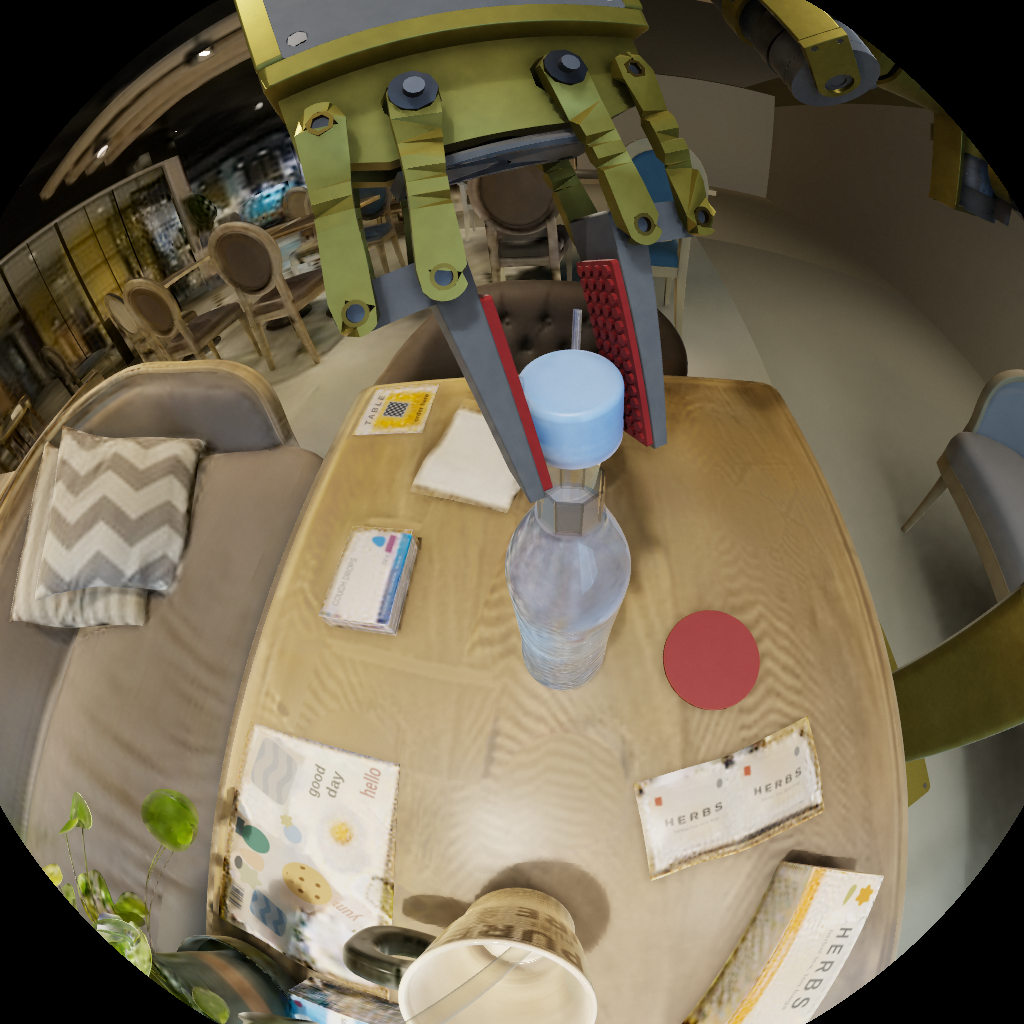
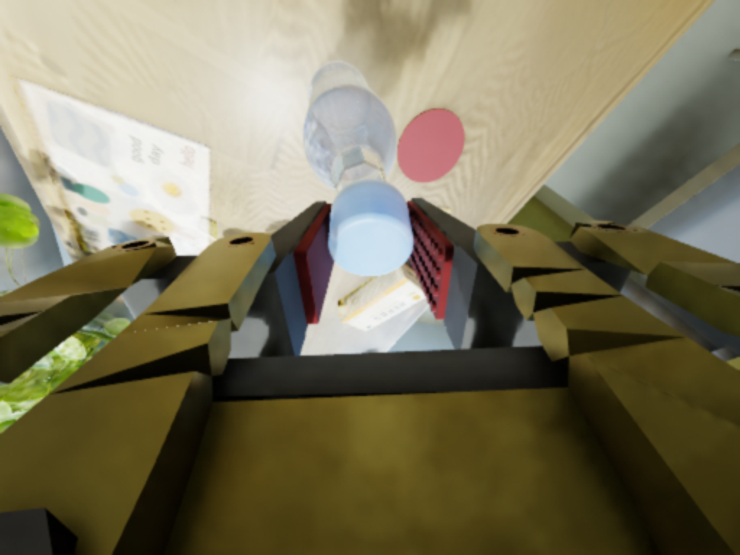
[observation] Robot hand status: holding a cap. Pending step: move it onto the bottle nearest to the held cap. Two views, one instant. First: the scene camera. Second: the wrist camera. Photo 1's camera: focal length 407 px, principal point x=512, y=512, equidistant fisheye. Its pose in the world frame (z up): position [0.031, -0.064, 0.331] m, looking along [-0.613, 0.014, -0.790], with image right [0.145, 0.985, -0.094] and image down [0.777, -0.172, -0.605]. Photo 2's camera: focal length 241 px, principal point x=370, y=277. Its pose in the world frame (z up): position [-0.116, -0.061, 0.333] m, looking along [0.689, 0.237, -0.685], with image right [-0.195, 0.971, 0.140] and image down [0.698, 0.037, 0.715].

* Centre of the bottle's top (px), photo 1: x=571, y=478
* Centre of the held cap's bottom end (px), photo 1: x=573, y=431
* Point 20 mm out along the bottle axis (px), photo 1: x=571, y=437
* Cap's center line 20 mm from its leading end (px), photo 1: x=569, y=385
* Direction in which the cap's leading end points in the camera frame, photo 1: [0.16, 0.51, 0.84]
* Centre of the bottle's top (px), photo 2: x=362, y=188
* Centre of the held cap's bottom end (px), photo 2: x=369, y=213
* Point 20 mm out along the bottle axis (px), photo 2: x=367, y=210
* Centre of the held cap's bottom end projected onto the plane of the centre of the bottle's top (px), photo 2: x=362, y=188
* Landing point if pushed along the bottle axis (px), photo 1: x=572, y=478
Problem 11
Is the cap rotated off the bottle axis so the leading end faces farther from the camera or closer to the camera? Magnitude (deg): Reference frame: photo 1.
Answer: Farther, 6.6 degrees
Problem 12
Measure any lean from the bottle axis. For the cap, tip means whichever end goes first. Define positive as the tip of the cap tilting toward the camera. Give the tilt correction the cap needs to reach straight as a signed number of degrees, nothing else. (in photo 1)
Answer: 6.6
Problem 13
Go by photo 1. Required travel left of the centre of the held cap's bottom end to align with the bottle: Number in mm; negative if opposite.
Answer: 0.4
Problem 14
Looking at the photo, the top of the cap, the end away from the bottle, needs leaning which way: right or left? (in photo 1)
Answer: right
